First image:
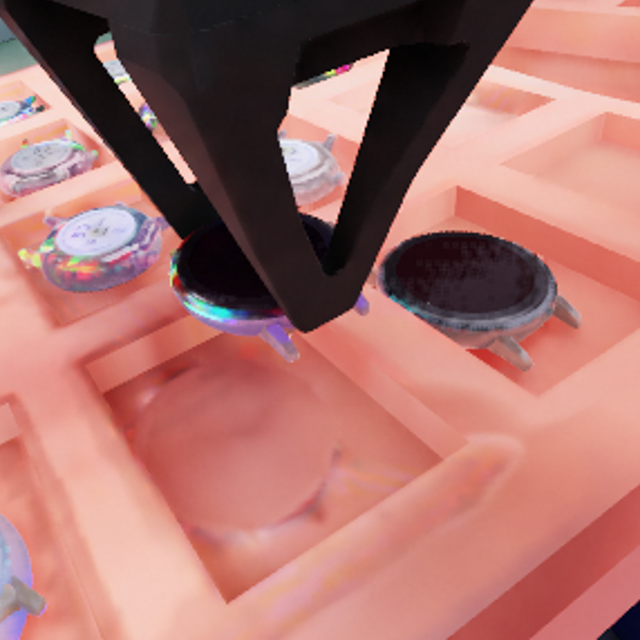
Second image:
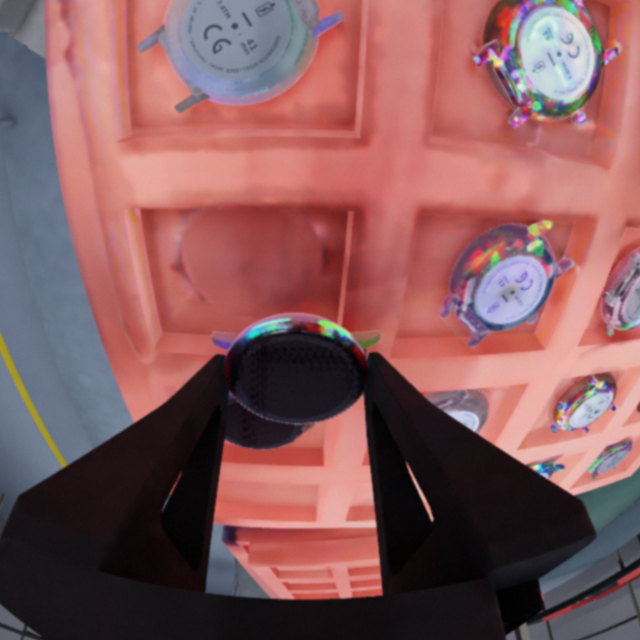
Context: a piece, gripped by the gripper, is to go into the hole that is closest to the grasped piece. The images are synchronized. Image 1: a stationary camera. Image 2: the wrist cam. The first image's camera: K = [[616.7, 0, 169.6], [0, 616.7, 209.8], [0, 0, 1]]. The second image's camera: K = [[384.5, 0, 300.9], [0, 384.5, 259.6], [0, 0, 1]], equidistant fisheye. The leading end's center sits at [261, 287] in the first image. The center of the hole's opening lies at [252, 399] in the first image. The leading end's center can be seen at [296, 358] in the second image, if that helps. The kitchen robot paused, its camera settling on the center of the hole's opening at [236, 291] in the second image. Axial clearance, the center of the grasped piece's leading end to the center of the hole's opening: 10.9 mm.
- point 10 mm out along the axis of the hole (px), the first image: [247, 367]
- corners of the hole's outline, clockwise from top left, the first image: [84, 366], [266, 276], [471, 443], [227, 610]
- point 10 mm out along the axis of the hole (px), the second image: [231, 310]
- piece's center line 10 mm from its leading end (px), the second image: [295, 380]
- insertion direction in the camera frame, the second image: [0.02, -0.48, 0.88]
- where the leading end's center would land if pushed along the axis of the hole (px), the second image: [297, 336]
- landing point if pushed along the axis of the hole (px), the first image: [265, 320]
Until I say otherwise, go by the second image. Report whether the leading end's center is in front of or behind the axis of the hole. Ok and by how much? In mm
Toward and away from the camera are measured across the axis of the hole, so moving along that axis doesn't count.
behind, 14.2 mm
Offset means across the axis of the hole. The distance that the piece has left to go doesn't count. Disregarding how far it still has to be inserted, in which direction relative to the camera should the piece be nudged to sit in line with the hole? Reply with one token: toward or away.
toward
